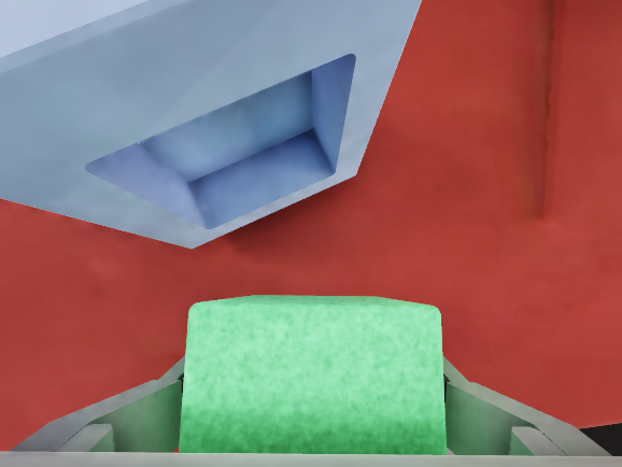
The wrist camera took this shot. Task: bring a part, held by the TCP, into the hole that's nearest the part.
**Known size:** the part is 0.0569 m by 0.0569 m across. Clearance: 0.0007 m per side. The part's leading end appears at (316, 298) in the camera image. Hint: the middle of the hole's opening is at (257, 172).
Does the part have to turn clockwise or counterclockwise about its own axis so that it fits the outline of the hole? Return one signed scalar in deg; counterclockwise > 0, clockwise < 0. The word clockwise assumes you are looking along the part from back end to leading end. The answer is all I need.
-0.2
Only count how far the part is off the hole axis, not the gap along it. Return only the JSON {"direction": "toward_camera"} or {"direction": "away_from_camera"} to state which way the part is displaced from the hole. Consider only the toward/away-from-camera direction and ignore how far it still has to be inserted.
{"direction": "away_from_camera"}
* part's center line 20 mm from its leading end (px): (315, 361)
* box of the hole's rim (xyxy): [77, 50, 357, 230]
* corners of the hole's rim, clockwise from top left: (77, 167), (357, 50), (335, 174), (209, 230)
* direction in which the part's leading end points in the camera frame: [0.01, -0.99, 0.12]
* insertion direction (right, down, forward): [-0.42, -0.90, 0.08]
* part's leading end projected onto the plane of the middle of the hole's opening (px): (263, 184)
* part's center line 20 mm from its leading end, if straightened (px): (342, 354)
